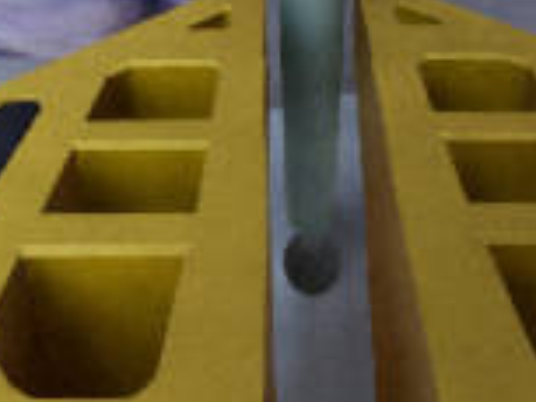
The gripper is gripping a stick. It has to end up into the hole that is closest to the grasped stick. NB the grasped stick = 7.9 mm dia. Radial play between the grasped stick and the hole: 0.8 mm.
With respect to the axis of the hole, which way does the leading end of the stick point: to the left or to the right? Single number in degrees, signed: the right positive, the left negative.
-1
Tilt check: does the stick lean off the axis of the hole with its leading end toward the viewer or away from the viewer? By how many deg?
Away, 4 degrees
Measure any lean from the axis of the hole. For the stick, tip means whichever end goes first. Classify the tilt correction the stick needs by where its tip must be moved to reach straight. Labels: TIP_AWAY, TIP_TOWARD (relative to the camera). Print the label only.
TIP_TOWARD
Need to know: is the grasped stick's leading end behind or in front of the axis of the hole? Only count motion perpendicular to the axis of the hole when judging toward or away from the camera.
Behind
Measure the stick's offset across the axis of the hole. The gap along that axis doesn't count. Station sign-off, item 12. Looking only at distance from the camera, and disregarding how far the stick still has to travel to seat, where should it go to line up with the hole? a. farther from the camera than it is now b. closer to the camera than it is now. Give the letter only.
b
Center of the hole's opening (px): (312, 261)
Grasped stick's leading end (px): (309, 209)
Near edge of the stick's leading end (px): (310, 237)
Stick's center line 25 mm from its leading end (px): (310, 132)
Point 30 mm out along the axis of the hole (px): (308, 161)
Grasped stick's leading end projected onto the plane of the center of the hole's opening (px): (310, 236)
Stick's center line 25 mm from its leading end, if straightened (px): (306, 120)
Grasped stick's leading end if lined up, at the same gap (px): (311, 234)
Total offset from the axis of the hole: 3.7 mm
